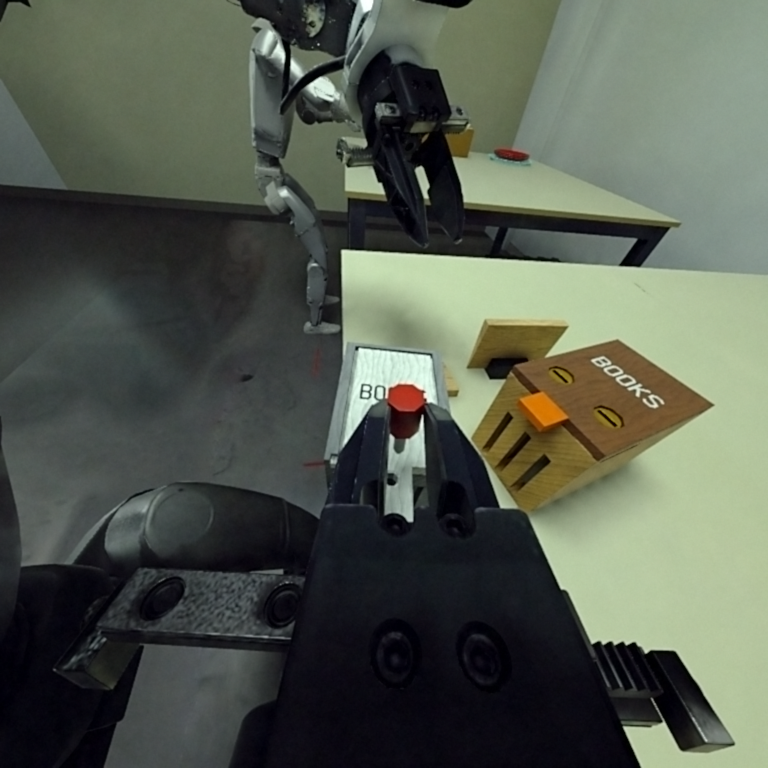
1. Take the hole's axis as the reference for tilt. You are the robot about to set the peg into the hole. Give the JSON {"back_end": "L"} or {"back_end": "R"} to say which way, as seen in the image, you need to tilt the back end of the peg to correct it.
{"back_end": "R"}

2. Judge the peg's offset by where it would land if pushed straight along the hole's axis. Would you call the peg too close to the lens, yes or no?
No
